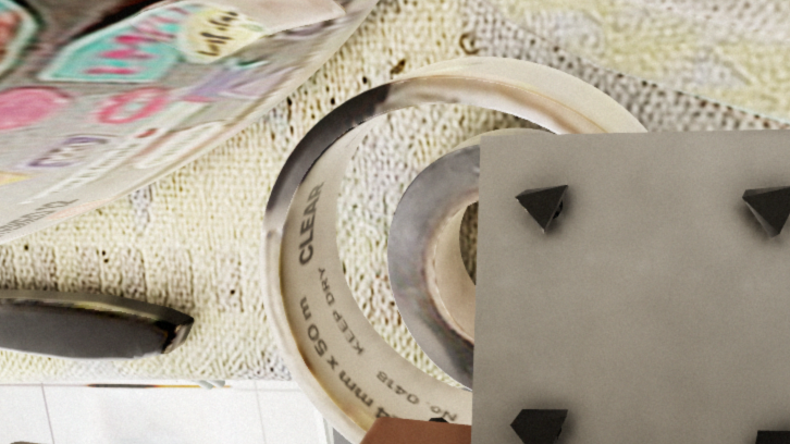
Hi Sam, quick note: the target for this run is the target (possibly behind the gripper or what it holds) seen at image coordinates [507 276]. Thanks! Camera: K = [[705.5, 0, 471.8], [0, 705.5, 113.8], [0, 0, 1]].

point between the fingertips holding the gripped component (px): x=675, y=331
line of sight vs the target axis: 25 degrees
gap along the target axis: 1.20 cm
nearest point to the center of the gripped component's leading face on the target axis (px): x=495, y=293
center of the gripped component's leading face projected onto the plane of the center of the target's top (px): x=502, y=228
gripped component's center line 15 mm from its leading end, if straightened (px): x=472, y=263
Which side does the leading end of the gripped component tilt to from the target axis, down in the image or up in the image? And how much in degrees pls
up, 3 degrees
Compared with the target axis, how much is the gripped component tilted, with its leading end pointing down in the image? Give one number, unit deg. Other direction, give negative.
-3
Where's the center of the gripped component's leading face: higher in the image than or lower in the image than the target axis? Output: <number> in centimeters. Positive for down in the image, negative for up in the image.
-1.28
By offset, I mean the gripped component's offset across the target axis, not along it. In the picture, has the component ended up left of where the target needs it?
Yes
